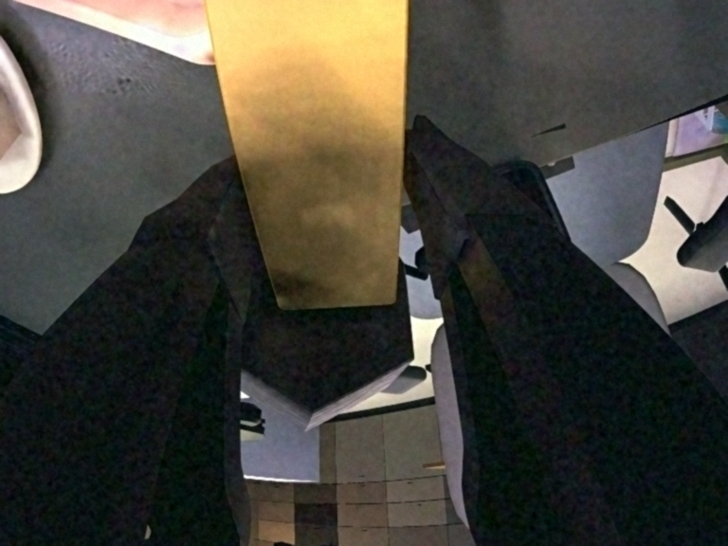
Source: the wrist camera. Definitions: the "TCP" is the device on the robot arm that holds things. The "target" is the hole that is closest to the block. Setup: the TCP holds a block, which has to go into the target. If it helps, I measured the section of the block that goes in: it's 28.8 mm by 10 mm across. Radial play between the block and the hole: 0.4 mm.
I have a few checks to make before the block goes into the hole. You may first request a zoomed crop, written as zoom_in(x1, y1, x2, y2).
zoom_in(160, 10, 570, 420)
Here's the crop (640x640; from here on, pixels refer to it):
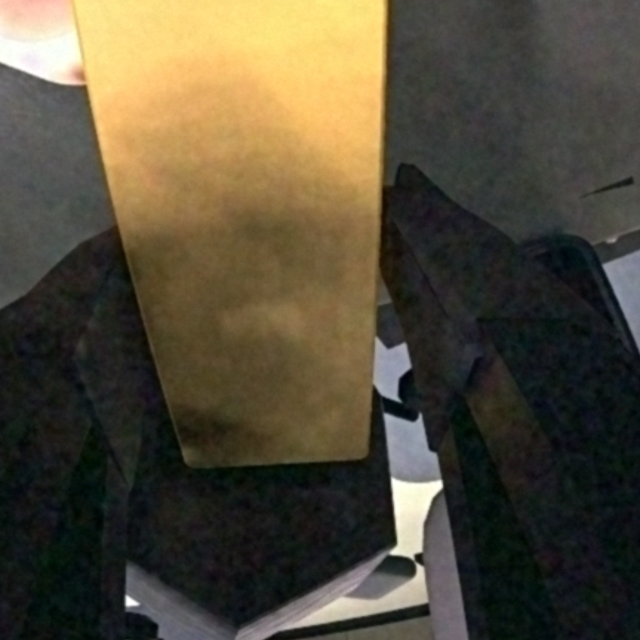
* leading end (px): [276, 441]
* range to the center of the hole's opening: 9.9 cm
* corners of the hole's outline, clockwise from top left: [159, 417], [328, 432], [330, 487], [152, 473]

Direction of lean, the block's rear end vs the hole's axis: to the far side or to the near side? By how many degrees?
6.3° to the far side
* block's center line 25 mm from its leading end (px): [262, 319]
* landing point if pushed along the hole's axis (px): [271, 455]

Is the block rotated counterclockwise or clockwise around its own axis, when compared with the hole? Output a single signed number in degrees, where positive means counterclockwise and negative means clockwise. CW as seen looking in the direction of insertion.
0.3
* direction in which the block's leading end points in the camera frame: [0.02, 0.68, 0.73]
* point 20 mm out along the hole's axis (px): [260, 382]

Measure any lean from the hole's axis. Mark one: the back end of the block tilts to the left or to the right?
left

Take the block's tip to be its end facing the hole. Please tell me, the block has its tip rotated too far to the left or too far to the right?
Too far to the right.
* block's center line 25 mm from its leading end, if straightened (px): [308, 342]
